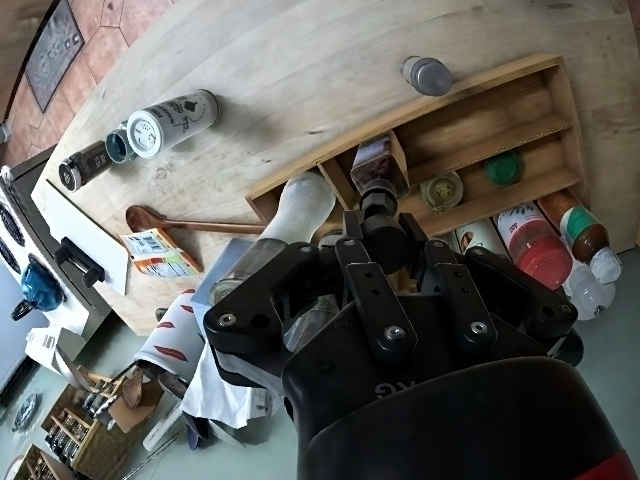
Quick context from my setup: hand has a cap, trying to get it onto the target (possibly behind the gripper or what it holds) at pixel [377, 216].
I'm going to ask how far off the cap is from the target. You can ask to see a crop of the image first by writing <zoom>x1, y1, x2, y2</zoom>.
<zoom>290, 120, 430, 260</zoom>
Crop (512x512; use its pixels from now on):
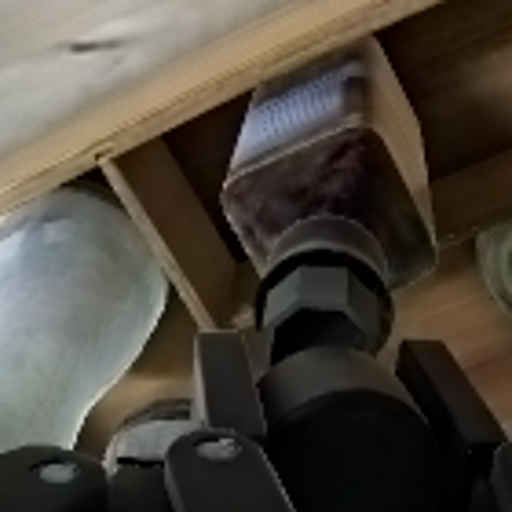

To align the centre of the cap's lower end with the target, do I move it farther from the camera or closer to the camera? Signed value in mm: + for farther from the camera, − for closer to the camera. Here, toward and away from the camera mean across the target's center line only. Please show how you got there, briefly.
Leading end at (325, 430), target at (318, 353)
Gap along the axis ≈ 31.6 mm
Pushed straight on, it lands at (333, 327)
Its miss has a component of 27.2 px closer to the camera
Scale that way ≈ 4.96 px/mm
Offset = 27.2 / 4.96 = 5.5 mm
So: 5.5

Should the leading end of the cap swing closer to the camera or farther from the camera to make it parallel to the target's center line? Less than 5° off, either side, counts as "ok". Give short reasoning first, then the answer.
Leading end at (325, 430)
10 mm back along its center line: (338, 459)
If it were straight, that would be at (322, 470)
The difference has a component of 10.3 px closer to the camera
At about 5.71 px/mm, that's 10.3 / 5.71 = 1.8 mm
Its rear end leans asin(1.8 / 10) = 10° that way, so its leading end points farther from the camera
So: Closer

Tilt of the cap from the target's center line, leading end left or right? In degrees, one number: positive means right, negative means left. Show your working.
Leading end at (325, 430)
10 mm back along its center line: (338, 459)
If it were straight, that would be at (322, 470)
The difference has a component of 14.6 px right
At about 7.02 px/mm, that's 14.6 / 7.02 = 2.1 mm
Its rear end leans asin(2.1 / 10) = 12° that way, so its leading end points left
So: -12
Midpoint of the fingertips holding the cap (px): (312, 391)
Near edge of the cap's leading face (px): (330, 345)
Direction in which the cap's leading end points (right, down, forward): [0.00, -0.42, 0.91]
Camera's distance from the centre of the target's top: 19.3 cm
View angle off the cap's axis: 27°
